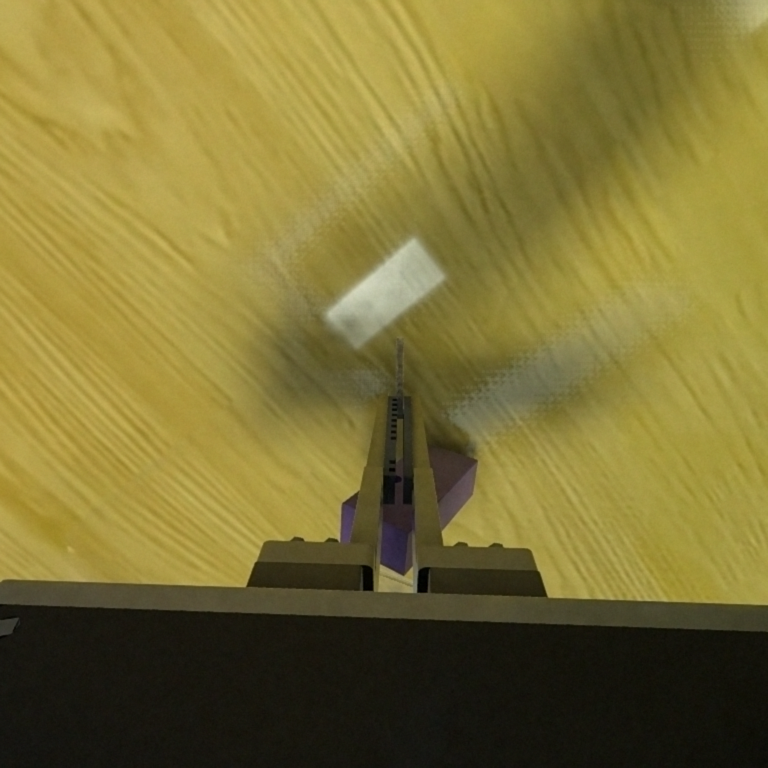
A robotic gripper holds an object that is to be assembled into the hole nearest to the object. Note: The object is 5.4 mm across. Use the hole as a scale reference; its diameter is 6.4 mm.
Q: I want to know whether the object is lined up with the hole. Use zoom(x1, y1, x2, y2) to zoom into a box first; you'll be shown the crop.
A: zoom(320, 320, 500, 500)
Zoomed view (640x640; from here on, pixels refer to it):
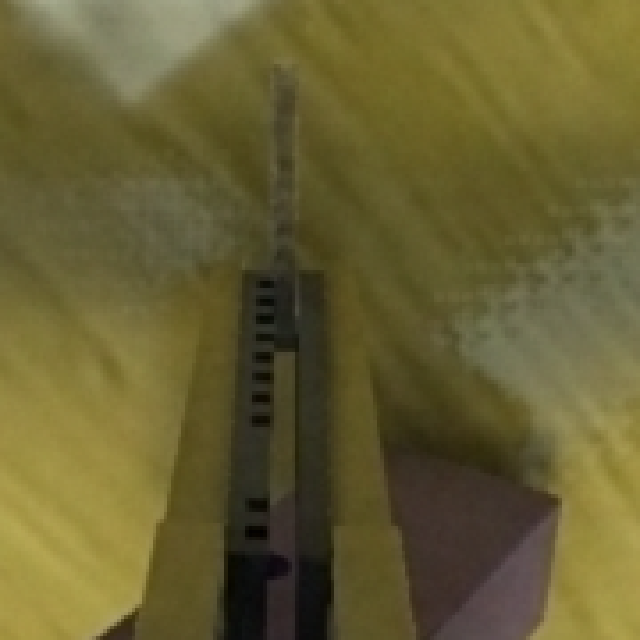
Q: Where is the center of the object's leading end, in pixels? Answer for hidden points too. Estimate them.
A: [281, 345]
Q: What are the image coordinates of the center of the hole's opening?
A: [266, 565]
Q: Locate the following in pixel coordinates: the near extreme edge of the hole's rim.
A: [265, 579]
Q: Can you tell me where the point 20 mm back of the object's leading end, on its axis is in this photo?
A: [283, 193]
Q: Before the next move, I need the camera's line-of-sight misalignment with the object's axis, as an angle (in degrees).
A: 60
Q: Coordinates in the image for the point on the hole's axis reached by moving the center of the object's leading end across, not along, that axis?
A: [283, 357]
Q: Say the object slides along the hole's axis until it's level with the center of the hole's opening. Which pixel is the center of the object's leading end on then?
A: [264, 550]
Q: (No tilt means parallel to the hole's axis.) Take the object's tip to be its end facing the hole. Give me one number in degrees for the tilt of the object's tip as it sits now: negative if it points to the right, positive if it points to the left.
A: -4°
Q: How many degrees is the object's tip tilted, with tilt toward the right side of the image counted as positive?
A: 4°
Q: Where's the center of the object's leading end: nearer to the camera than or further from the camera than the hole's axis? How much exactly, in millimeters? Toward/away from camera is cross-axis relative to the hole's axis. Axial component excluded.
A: 3.5 mm further
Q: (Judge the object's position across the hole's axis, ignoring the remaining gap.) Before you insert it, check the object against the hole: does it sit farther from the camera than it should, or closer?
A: Farther
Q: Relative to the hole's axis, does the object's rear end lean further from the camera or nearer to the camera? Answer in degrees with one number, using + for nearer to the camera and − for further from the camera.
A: 7
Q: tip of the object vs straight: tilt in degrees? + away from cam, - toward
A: +7°
